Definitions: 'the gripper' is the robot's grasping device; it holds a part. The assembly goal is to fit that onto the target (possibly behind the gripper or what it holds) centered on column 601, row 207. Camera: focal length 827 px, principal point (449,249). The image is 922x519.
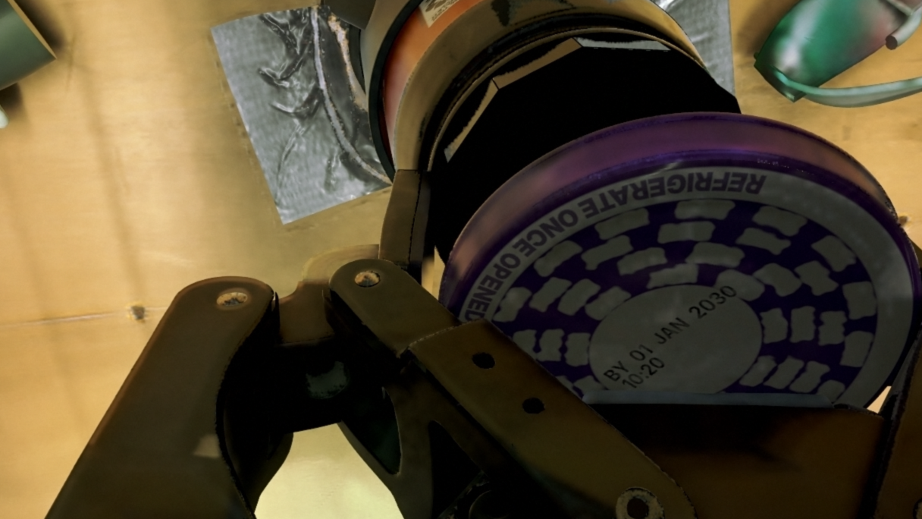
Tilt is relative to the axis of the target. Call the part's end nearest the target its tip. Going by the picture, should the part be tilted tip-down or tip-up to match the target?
tip-down
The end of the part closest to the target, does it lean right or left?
It leans right.
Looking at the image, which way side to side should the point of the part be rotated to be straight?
Left
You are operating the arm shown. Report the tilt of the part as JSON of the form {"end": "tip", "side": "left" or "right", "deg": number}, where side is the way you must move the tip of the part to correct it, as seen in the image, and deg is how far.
{"end": "tip", "side": "left", "deg": 8}
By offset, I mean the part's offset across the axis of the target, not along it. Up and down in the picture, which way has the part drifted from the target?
Down
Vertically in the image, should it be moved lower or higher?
Higher
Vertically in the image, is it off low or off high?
Low
